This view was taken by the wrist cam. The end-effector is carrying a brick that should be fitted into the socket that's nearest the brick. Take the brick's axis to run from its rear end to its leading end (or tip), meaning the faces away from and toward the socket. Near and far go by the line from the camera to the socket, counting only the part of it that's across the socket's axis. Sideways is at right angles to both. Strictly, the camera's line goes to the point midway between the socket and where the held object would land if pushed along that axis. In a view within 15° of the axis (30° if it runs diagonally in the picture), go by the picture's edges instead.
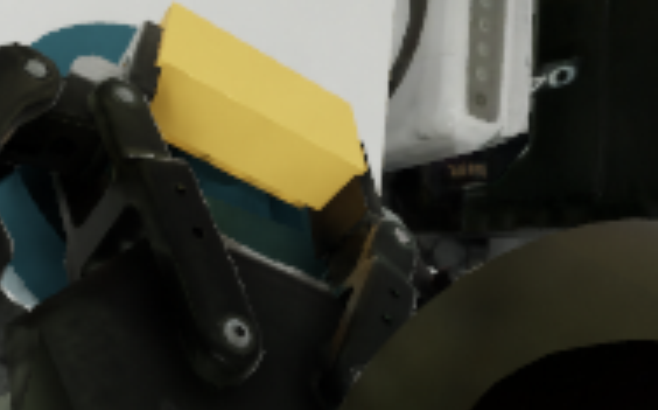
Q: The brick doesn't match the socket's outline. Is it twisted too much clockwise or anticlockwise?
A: clockwise
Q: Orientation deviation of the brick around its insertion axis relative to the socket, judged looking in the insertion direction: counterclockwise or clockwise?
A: clockwise
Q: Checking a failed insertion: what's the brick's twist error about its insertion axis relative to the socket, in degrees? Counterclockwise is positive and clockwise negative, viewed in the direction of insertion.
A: -6°
